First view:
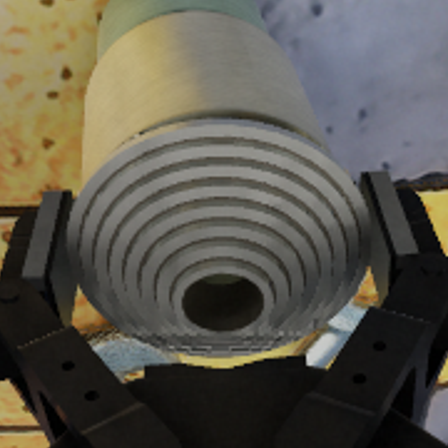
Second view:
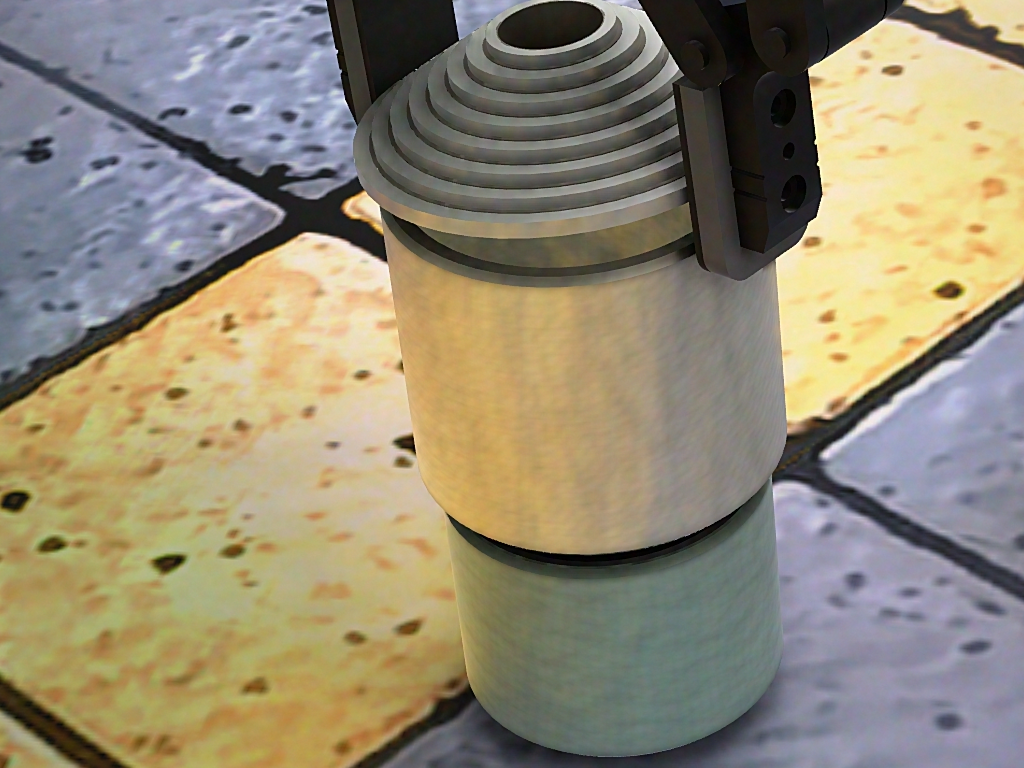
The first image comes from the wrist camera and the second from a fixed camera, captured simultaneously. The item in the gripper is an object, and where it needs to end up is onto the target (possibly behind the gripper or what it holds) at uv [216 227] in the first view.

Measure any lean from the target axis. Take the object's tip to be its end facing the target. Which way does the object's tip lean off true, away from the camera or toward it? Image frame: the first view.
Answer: Away
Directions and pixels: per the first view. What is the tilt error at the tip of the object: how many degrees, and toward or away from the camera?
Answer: 2° away from the camera
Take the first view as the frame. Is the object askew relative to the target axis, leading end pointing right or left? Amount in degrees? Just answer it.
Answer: right, 5°
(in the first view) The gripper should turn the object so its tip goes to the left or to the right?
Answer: So the tip goes to the left.
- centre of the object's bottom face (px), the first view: [219, 246]
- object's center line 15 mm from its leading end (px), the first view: [222, 286]
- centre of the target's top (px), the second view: [572, 168]
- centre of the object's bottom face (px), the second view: [567, 132]
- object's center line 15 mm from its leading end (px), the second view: [555, 55]
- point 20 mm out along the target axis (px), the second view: [562, 71]
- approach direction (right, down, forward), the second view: [0.10, 0.80, 0.59]
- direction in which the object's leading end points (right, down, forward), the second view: [0.15, 0.84, 0.52]
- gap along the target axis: 7 mm
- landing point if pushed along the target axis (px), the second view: [571, 168]
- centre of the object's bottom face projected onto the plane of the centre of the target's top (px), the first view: [216, 227]
